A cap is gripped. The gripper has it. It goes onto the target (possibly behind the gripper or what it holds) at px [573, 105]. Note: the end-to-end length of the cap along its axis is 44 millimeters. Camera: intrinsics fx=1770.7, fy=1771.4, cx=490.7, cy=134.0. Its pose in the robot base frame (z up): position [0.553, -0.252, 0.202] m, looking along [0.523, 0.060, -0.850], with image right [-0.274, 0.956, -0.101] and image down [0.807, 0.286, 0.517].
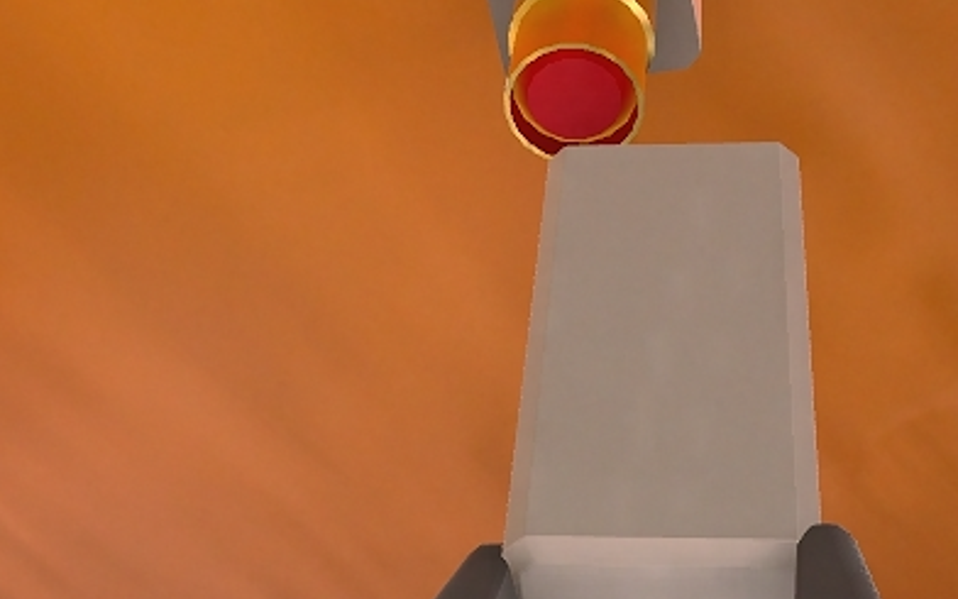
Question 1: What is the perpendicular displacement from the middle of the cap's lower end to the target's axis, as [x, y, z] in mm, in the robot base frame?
[-2.8, -11.2, 0.0]
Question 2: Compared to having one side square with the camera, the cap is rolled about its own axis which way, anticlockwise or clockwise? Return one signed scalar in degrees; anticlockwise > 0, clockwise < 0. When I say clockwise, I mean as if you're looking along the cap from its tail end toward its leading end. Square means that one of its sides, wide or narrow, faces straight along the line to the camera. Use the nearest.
3
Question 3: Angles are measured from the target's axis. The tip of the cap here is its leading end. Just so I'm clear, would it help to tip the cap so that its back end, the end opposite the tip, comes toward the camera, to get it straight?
Yes
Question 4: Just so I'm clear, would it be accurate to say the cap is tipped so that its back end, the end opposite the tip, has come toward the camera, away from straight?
No
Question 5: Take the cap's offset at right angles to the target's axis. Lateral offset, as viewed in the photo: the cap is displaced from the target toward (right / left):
Right
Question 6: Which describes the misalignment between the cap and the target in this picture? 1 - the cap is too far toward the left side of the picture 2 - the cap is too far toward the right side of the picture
2
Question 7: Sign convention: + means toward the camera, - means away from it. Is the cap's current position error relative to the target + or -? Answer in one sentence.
The error is -.
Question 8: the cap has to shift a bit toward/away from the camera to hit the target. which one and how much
toward, 5.6 mm
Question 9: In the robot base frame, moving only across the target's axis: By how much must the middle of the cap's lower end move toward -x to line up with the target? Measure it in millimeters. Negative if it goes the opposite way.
2.8
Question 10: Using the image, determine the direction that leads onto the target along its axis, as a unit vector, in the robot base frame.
[0.00, 0.00, -1.00]
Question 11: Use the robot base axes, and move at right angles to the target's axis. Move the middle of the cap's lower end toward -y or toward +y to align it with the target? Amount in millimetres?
-y, 11.2 mm
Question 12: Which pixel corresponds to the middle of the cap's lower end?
[676, 239]
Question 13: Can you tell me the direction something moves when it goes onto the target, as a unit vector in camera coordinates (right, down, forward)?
[0.10, -0.52, 0.85]
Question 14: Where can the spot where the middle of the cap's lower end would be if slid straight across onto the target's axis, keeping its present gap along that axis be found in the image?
[564, 178]
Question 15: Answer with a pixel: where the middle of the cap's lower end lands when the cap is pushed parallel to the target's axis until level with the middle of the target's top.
[677, 163]
